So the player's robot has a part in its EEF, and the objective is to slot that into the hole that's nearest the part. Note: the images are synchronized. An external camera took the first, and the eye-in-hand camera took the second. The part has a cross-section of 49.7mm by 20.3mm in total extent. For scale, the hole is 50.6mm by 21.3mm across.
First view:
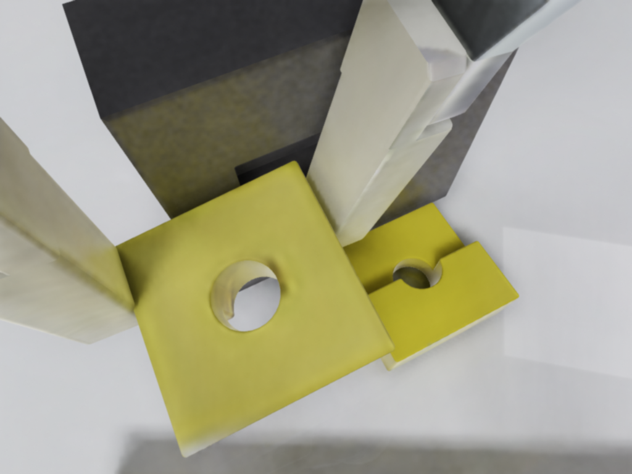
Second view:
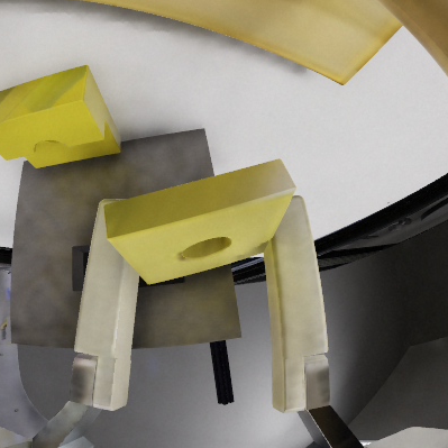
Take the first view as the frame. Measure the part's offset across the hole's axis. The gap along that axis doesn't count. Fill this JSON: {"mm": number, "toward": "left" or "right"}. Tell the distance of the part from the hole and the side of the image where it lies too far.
{"mm": 34, "toward": "left"}
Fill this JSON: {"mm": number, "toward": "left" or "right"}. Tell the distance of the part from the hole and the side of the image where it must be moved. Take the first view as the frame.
{"mm": 34, "toward": "right"}
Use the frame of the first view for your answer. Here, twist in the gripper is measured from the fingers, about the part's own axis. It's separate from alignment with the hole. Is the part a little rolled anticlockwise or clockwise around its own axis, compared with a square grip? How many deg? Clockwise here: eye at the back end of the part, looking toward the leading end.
15 degrees anticlockwise
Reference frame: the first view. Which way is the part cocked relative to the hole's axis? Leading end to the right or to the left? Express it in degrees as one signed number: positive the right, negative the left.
2
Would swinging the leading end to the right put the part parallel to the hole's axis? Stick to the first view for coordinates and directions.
no
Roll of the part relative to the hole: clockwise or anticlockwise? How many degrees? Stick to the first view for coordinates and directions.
8 degrees anticlockwise
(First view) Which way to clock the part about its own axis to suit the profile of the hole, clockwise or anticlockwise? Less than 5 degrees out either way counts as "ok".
clockwise
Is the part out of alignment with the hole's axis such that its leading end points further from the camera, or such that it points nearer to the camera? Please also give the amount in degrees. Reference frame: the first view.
7 degrees nearer
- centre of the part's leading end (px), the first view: (218, 216)
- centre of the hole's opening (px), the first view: (325, 156)
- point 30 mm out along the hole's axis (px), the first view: (379, 241)
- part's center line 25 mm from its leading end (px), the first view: (254, 299)
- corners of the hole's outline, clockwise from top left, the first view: (234, 167), (409, 96), (396, 147), (248, 210)
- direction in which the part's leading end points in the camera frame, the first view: [-0.44, -0.85, 0.30]
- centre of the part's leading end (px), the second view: (201, 247)
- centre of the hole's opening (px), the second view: (124, 264)
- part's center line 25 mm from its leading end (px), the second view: (198, 222)
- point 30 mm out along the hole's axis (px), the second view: (99, 249)
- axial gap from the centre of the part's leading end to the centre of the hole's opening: 0.3 cm
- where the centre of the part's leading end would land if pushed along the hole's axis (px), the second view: (201, 249)
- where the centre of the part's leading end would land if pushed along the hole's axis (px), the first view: (214, 208)
